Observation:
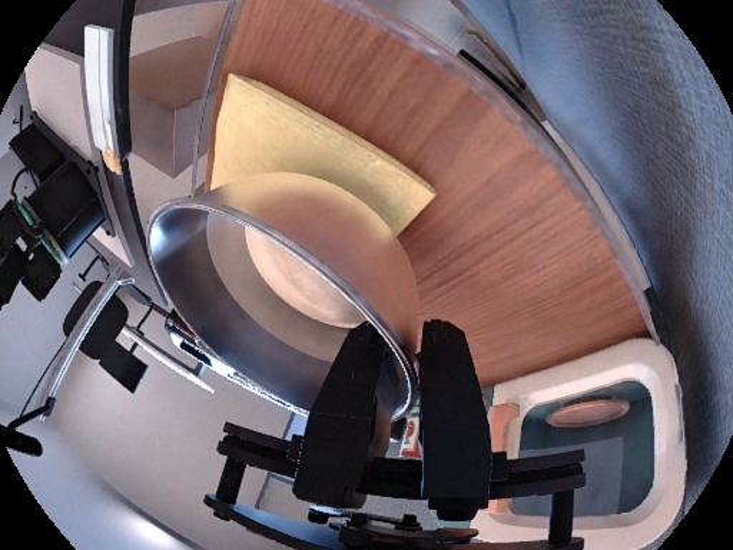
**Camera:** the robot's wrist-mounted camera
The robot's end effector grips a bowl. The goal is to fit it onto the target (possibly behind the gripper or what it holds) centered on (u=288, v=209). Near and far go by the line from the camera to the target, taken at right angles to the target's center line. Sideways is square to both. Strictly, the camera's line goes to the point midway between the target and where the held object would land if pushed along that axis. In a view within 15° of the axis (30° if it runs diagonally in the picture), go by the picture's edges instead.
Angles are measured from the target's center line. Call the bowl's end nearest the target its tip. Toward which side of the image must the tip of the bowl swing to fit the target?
Left
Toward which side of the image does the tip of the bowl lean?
Right
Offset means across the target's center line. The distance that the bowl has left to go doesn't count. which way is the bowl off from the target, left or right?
right
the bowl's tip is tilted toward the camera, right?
no
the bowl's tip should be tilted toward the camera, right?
yes
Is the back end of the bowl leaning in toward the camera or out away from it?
toward
